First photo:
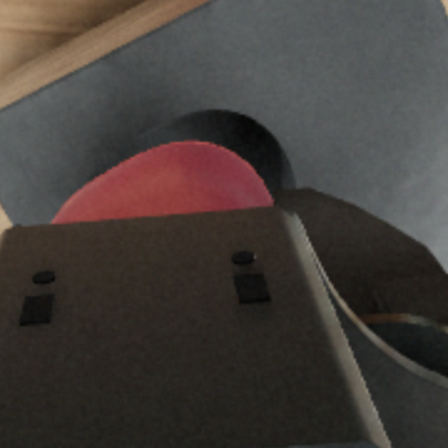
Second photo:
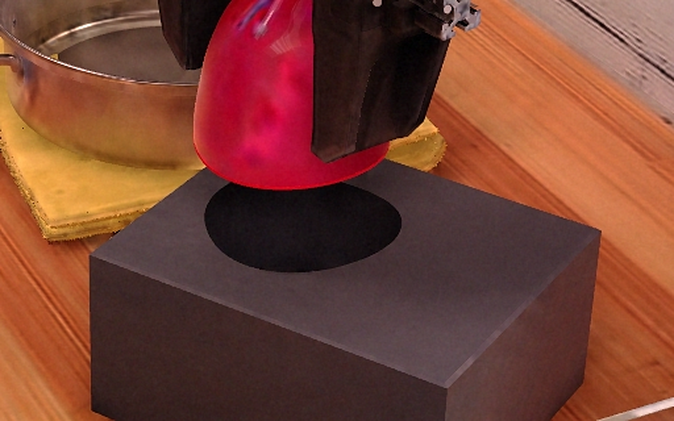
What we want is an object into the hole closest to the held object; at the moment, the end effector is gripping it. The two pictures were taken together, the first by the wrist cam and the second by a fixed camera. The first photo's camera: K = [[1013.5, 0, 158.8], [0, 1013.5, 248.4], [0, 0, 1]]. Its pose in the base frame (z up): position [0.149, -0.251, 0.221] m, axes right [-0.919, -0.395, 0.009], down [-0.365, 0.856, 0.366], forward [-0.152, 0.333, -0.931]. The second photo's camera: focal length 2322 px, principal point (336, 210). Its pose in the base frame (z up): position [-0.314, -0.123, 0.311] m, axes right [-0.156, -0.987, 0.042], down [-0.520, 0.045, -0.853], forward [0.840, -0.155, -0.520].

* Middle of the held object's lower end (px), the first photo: (168, 258)
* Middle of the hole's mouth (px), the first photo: (193, 220)
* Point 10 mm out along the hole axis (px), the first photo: (195, 240)
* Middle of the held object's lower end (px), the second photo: (290, 141)
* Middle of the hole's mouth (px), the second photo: (301, 220)
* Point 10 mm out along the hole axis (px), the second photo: (302, 181)
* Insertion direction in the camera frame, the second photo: [-0.04, 0.85, 0.52]
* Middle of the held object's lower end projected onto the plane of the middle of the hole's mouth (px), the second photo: (287, 210)
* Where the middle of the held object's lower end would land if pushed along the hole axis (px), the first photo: (166, 223)
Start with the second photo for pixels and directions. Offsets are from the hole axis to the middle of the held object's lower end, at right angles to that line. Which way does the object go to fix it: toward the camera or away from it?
Toward the camera, 3.9 mm.
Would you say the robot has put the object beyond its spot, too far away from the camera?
Yes
